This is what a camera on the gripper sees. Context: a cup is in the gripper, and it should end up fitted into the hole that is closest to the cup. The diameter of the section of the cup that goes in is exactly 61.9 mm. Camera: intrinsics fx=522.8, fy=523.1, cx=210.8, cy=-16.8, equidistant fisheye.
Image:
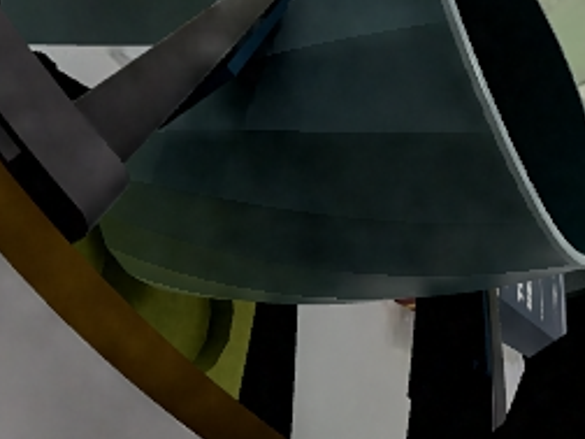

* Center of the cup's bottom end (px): (170, 208)
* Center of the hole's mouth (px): (172, 303)
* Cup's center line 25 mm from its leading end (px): (216, 194)
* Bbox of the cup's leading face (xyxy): [94, 128, 234, 290]
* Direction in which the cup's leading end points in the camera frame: [-0.63, 0.48, 0.61]
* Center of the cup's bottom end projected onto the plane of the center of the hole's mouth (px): (145, 214)
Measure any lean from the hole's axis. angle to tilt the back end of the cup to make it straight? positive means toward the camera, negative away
-6°
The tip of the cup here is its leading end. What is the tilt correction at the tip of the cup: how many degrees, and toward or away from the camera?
6° toward the camera
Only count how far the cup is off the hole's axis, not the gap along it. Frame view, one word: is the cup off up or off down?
up
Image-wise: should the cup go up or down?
Down
